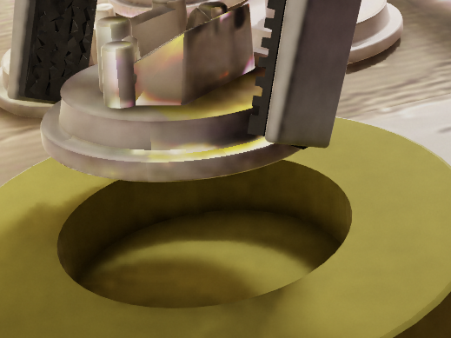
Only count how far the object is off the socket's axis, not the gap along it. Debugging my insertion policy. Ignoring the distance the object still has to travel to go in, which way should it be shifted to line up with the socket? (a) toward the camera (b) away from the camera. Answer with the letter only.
a
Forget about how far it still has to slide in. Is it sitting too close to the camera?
No
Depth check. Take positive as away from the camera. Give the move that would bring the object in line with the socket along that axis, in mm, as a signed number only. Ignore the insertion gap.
-12
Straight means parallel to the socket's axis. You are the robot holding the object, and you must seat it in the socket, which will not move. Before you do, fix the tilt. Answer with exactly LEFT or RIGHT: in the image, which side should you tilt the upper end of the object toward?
LEFT
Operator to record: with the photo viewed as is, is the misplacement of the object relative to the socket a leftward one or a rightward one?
Leftward
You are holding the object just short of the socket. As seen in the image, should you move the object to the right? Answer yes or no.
Yes
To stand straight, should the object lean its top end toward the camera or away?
toward
